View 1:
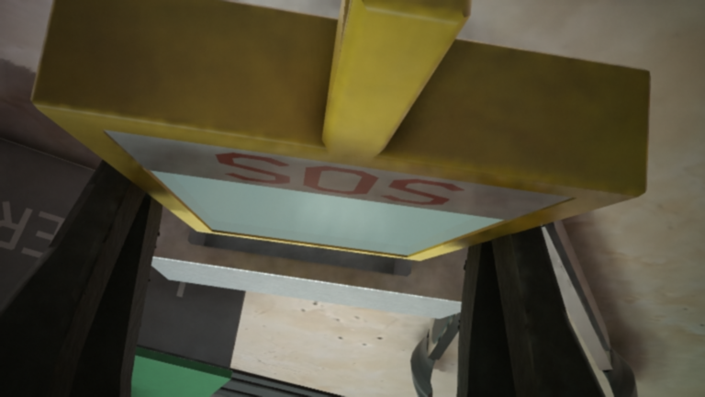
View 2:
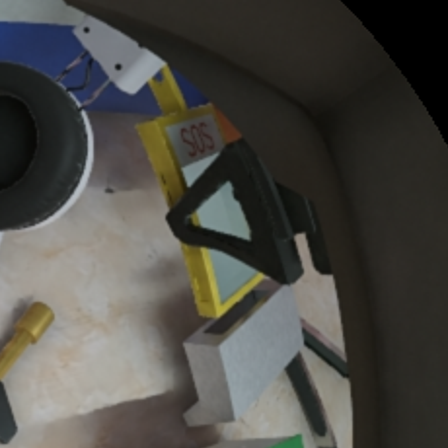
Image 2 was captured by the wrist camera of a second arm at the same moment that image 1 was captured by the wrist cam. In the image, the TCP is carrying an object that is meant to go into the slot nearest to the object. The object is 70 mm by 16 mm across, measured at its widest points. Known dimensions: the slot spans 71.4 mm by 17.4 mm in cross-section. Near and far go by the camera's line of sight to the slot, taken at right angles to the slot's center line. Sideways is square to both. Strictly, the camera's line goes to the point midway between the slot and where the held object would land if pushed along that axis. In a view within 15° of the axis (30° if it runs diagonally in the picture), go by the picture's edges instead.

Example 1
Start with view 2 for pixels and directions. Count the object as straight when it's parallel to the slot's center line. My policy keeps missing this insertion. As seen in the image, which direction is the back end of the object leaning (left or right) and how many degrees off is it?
Right, 5.3 degrees

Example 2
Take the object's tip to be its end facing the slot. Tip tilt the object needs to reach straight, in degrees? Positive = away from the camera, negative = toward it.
-3.6°

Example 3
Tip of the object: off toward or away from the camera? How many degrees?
Away, 3.6°

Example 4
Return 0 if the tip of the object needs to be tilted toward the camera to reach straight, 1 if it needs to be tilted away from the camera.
0

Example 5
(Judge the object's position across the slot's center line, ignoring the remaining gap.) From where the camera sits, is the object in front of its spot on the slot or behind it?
behind

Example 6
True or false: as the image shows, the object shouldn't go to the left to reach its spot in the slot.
True
